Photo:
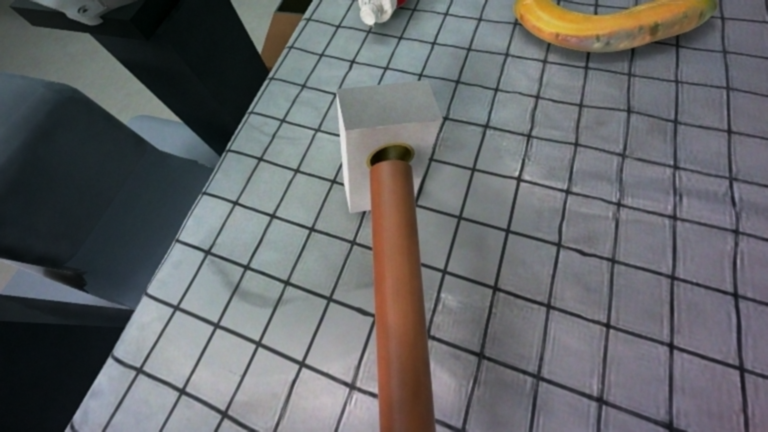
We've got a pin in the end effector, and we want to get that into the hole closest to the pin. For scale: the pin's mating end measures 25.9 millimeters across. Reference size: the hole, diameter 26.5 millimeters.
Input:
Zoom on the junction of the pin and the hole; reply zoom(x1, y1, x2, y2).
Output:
zoom(320, 90, 540, 310)
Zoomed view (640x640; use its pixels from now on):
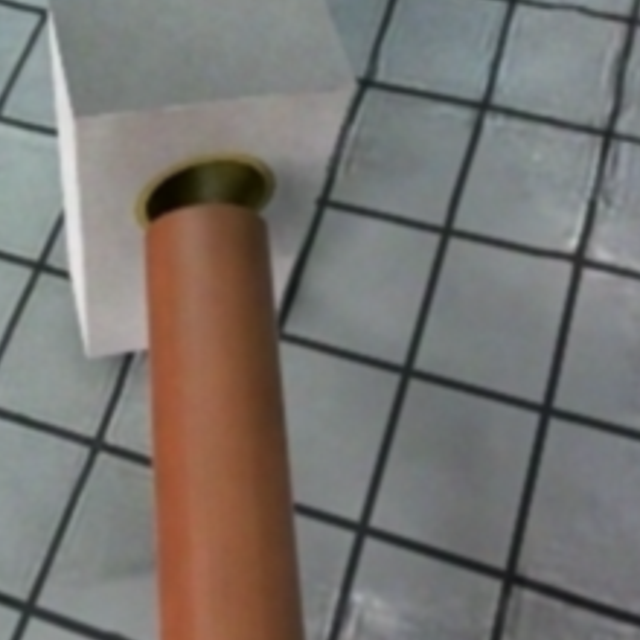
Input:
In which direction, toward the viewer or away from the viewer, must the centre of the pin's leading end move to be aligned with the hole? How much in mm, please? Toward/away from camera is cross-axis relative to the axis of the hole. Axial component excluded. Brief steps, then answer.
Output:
Leading end at (206, 231), hole at (205, 200)
Gap along the axis ≈ 9.3 mm
Pushed straight in, it lands at (196, 194)
Its miss has a component of 7.9 px toward the viewer
Scale that way ≈ 2.65 px/mm
Offset = 7.9 / 2.65 = 3.0 mm
So: away, 3.0 mm
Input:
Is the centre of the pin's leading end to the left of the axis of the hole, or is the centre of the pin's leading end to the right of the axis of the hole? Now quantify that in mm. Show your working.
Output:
Leading end at (206, 231), hole at (205, 200)
Gap along the axis ≈ 9.3 mm
Pushed straight in, it lands at (196, 194)
Its miss has a component of 7.9 px to the left
Scale that way ≈ 4.7 px/mm
Offset = 7.9 / 4.7 = 1.7 mm
So: left, 1.7 mm
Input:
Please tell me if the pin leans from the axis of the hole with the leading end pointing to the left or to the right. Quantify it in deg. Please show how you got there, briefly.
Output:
Leading end at (206, 231)
50 mm back along its center line: (221, 467)
If it were straight, that would be at (267, 455)
The difference has a component of 47.6 px to the left
At about 5.35 px/mm, that's 47.6 / 5.35 = 8.9 mm
Its rear end leans asin(8.9 / 50) = 10° that way, so its leading end points to the right
So: right, 10 degrees
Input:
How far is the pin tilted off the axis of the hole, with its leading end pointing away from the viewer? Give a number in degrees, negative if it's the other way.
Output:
-4
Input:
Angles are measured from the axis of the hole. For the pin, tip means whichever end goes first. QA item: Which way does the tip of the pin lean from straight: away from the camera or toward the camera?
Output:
The tip leans 4° toward the camera.
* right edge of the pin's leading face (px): (268, 223)
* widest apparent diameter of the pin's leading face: 125 px
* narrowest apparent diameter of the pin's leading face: 58 px
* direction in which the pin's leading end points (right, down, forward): [-0.05, -0.95, 0.32]
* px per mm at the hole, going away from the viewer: 2.6
